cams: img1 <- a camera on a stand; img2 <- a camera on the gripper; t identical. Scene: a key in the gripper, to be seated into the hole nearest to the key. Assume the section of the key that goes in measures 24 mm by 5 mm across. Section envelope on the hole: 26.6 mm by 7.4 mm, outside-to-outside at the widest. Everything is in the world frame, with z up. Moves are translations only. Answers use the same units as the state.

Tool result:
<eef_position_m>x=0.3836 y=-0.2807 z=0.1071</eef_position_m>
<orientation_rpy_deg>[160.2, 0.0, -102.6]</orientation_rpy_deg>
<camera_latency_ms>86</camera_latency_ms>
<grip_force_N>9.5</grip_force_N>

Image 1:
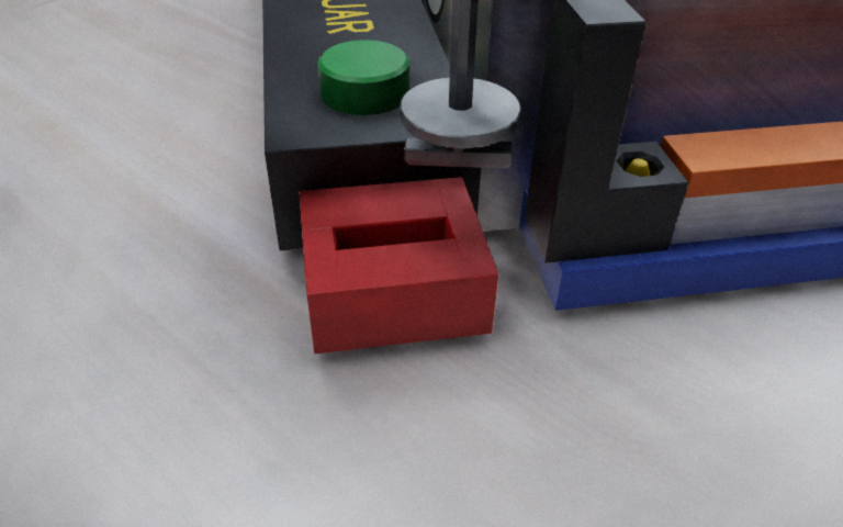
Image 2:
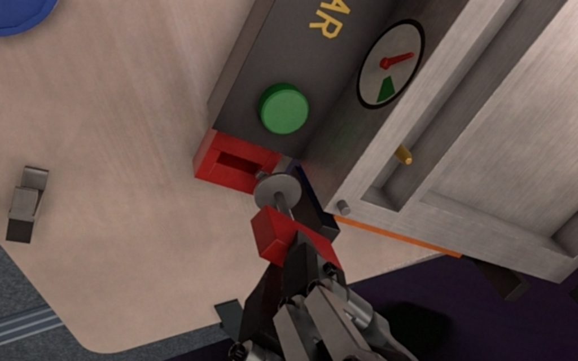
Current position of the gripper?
x=0.3836 y=-0.2807 z=0.1071

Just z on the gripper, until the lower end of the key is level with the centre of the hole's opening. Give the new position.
x=0.3836 y=-0.2807 z=0.0926

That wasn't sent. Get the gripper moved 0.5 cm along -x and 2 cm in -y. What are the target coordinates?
x=0.3786 y=-0.3007 z=0.1071

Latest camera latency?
86 ms
